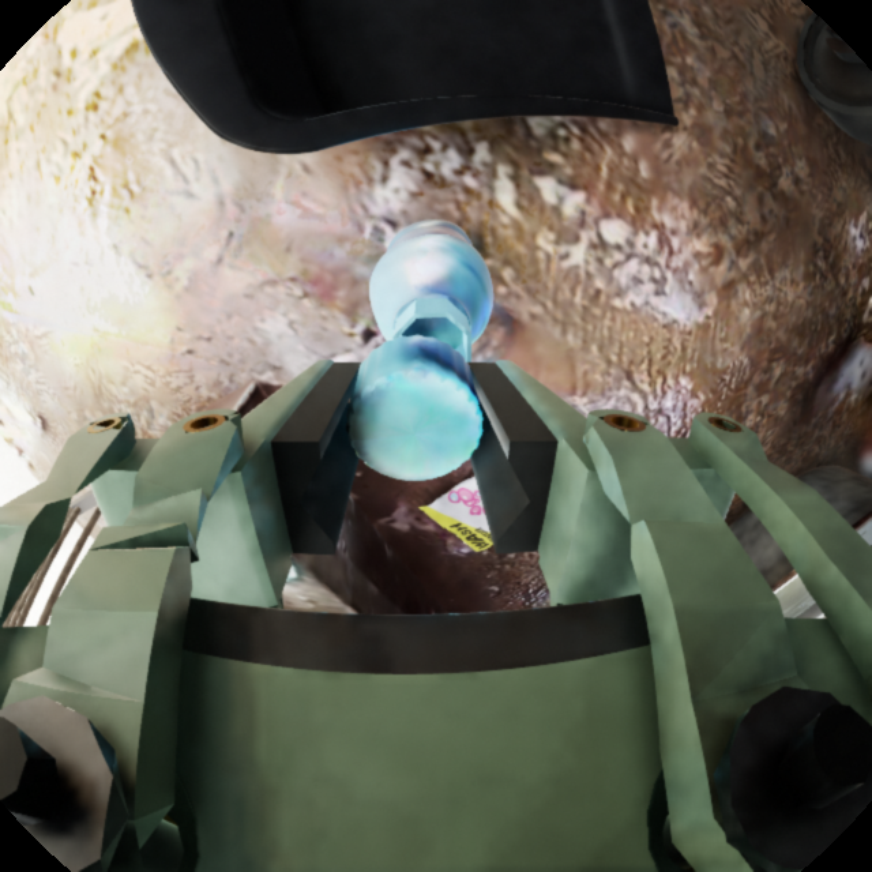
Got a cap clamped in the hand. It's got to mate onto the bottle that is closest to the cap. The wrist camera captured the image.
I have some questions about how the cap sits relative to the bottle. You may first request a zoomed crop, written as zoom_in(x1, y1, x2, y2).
zoom_in(320, 240, 520, 440)
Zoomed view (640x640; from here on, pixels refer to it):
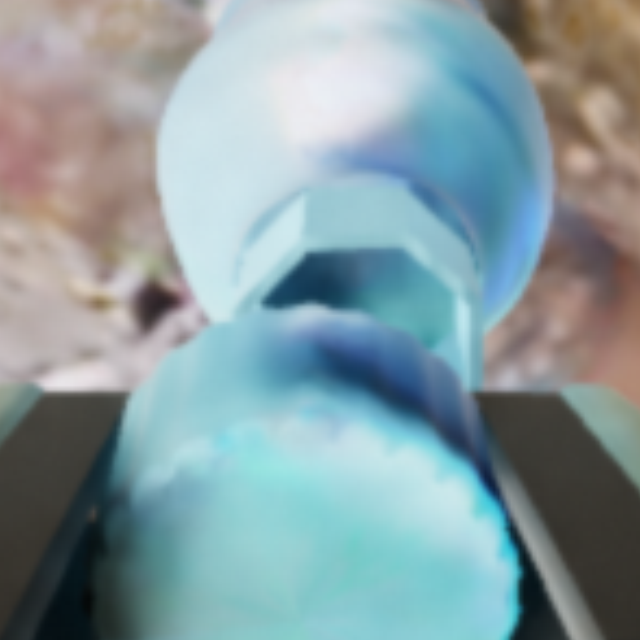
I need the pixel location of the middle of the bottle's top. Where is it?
[360, 351]
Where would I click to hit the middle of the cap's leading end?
[302, 478]
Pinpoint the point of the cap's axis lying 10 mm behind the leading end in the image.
[302, 545]
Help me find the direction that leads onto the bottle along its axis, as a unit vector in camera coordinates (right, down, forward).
[-0.02, -0.60, 0.80]
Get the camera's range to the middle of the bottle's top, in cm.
12.6 cm
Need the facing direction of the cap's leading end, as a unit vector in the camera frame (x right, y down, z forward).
[-0.05, -0.60, 0.80]
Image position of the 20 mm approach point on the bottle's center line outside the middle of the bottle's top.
[363, 447]
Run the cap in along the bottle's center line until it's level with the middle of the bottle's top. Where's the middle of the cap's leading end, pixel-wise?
[308, 352]
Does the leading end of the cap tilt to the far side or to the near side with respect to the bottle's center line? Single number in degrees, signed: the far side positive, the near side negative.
-0.1
